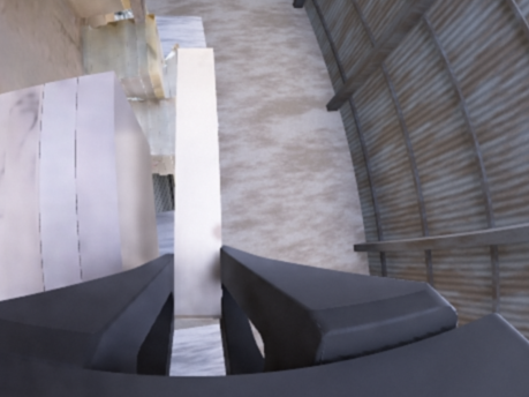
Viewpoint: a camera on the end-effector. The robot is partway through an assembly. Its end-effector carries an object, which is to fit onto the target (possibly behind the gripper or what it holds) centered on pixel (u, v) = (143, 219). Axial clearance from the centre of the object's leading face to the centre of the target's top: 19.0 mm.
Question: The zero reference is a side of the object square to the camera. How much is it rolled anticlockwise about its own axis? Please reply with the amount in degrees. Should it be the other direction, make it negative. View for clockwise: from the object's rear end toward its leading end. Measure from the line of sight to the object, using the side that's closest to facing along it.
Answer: -14
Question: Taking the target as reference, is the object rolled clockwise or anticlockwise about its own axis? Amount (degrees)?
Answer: 8° clockwise
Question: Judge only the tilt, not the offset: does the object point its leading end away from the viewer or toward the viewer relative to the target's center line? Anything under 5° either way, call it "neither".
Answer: neither
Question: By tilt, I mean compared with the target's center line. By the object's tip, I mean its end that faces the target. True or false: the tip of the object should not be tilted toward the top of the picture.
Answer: True
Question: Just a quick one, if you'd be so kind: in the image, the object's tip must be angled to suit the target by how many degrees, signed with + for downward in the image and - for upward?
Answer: +6°
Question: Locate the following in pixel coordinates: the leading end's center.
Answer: (181, 204)
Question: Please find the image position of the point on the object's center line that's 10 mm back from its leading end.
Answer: (202, 204)
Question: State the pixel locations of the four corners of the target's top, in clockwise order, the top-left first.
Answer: (113, 67), (150, 147), (165, 303), (134, 364)
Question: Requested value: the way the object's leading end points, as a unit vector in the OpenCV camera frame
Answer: [-1.00, 0.01, 0.01]
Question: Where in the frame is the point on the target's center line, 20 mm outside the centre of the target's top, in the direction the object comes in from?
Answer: (184, 215)
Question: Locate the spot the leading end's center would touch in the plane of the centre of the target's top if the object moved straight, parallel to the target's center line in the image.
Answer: (142, 208)
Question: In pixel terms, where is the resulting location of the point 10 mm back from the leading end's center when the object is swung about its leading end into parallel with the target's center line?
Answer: (201, 202)
